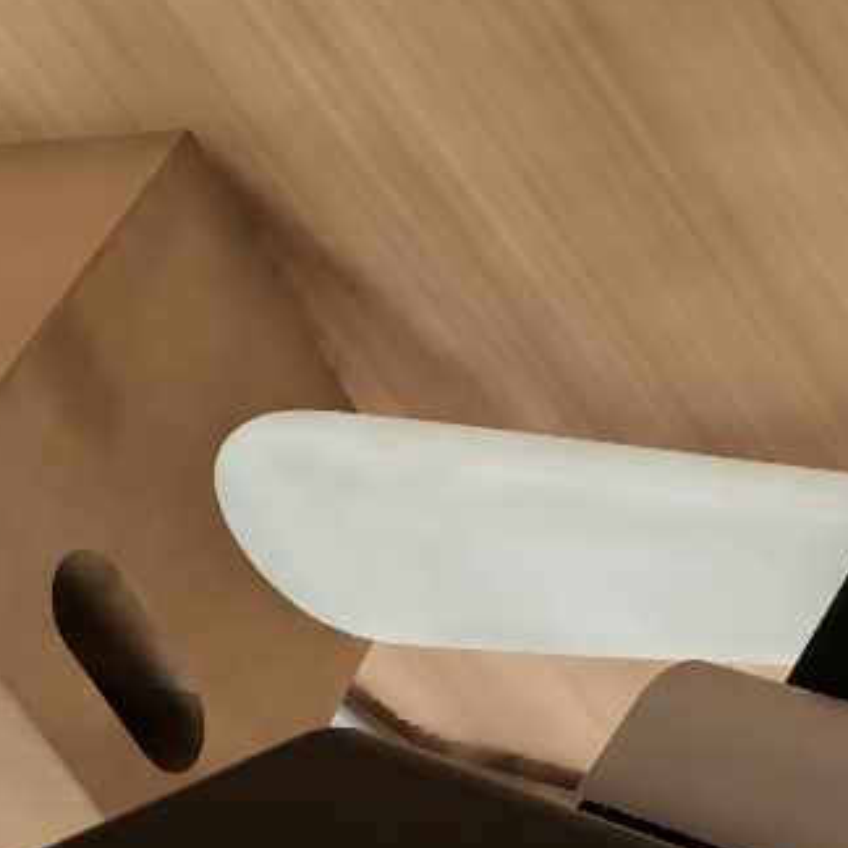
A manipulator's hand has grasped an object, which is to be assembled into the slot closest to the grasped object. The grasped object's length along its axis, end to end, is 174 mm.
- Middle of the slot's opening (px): (131, 663)
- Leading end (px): (240, 520)
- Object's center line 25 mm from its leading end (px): (489, 541)
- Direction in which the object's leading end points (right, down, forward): [-0.79, 0.08, 0.60]
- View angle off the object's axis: 49°
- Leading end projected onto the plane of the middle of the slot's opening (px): (143, 514)
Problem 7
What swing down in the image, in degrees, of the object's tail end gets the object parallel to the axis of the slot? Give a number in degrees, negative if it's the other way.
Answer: -1
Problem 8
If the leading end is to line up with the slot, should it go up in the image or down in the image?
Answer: Down
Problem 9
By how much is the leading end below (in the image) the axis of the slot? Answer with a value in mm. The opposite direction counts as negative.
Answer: -12
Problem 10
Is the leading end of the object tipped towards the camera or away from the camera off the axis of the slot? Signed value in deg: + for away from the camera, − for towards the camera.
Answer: 1
